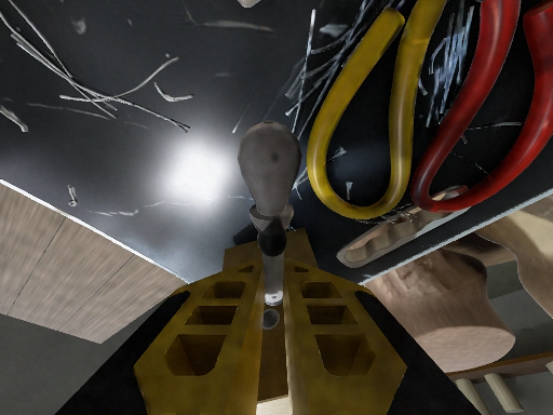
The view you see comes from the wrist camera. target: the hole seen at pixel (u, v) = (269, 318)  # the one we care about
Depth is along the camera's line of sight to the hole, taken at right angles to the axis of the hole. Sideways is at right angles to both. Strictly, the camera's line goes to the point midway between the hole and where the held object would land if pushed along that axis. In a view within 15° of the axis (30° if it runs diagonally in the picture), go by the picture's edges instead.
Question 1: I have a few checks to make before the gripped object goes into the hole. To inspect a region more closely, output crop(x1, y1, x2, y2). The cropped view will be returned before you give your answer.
crop(200, 230, 310, 340)
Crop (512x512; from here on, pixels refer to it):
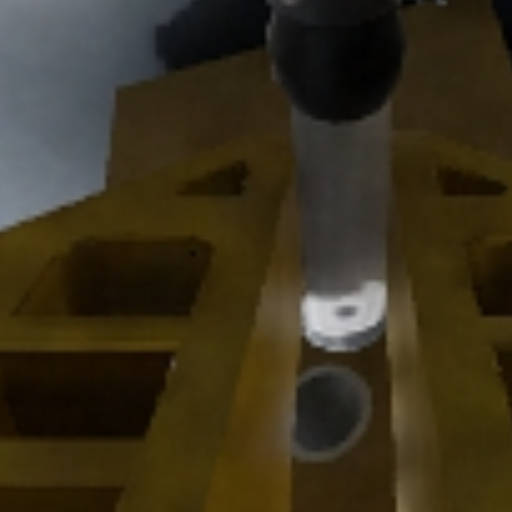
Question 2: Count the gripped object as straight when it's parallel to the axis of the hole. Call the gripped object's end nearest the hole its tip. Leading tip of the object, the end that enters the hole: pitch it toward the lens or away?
Toward the lens
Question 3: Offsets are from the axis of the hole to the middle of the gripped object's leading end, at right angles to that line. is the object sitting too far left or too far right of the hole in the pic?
too far right
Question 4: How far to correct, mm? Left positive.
6 mm
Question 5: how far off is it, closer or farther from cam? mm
closer, 5 mm
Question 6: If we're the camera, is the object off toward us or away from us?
toward us
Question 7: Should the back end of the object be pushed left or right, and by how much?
Left, 13°
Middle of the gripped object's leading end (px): [346, 333]
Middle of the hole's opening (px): [322, 411]
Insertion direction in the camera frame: [0.25, 0.78, 0.57]
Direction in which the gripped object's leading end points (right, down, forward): [0.00, 0.80, 0.60]
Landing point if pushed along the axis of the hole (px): [387, 416]
